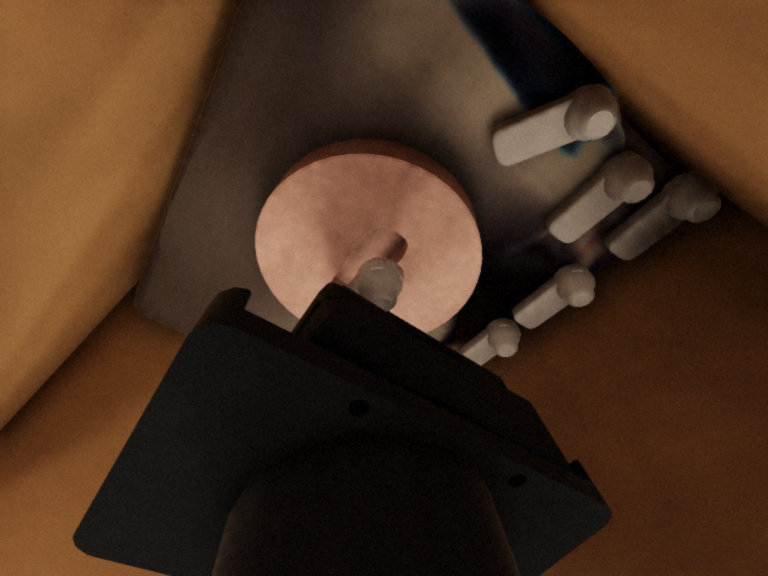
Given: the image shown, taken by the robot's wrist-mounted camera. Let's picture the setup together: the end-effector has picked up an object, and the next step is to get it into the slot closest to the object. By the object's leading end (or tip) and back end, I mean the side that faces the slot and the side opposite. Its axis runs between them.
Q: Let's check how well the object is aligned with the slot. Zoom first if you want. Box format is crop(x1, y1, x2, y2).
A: crop(310, 180, 460, 330)
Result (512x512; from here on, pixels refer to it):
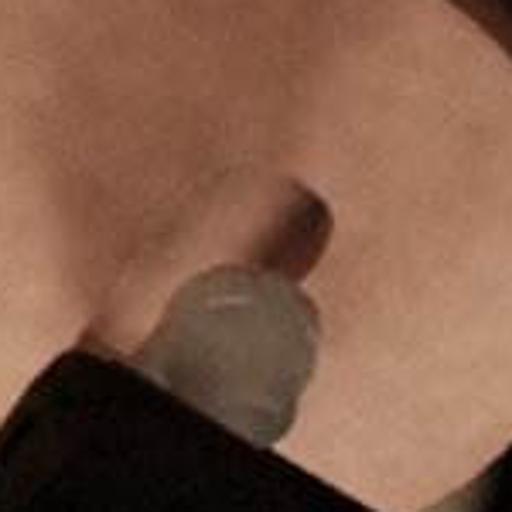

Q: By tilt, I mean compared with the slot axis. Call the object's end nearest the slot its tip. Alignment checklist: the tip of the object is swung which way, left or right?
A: left

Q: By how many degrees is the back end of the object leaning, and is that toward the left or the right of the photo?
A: 7°, toward the right.

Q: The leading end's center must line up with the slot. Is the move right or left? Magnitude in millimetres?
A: Right, 0.2 mm

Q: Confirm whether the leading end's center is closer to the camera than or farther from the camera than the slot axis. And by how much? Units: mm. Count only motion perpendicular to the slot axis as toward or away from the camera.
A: Farther, 0.1 mm

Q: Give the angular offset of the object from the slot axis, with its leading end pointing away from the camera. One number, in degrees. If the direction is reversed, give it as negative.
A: -6

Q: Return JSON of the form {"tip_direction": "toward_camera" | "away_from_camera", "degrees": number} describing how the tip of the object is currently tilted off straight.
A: {"tip_direction": "toward_camera", "degrees": 6}

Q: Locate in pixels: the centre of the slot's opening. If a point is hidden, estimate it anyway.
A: (195, 294)

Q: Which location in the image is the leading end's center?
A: (179, 379)

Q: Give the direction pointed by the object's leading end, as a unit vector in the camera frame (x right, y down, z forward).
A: [-0.03, -0.72, 0.69]

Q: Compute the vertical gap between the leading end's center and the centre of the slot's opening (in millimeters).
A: 19.2 mm

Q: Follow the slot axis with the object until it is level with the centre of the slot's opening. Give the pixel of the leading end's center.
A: (194, 294)

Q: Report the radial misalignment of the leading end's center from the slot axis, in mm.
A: 0.2 mm
